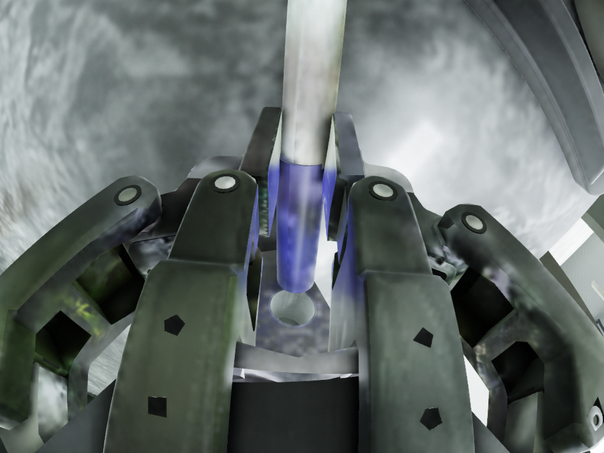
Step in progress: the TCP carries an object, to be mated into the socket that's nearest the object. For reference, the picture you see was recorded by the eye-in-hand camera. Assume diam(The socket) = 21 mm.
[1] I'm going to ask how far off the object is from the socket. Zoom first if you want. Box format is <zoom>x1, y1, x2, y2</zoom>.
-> <zoom>190, 180, 420, 410</zoom>
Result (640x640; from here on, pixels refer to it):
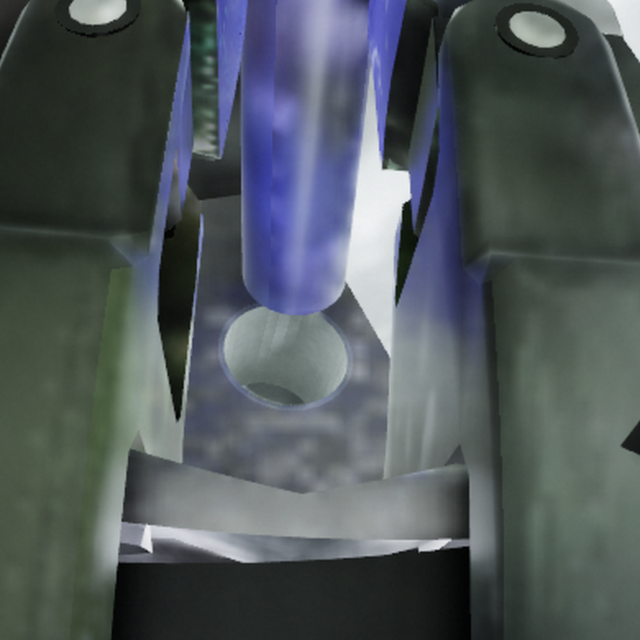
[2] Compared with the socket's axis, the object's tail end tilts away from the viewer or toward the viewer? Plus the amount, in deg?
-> toward, 3.3°
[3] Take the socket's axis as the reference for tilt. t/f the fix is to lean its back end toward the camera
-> false
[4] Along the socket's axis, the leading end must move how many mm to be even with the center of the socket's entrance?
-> 7 mm
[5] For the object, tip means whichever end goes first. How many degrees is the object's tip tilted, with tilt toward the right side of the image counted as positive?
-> 8.9°
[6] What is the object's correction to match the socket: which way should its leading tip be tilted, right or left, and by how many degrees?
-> Left, 8.9 degrees
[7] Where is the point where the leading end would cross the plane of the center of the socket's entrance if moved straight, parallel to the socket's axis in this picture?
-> [287, 302]
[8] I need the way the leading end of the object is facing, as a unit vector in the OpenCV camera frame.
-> [-0.03, 0.78, 0.62]
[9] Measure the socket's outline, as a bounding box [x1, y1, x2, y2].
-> [224, 304, 347, 405]
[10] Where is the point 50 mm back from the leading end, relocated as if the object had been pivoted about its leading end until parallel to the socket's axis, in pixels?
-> [362, 23]
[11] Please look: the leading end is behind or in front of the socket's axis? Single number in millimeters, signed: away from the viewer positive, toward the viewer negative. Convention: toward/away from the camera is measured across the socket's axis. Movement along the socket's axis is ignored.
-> 11
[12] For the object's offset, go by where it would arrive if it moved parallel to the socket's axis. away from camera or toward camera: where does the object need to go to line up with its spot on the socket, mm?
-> toward camera, 11 mm
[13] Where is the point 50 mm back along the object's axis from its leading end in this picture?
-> [300, 21]
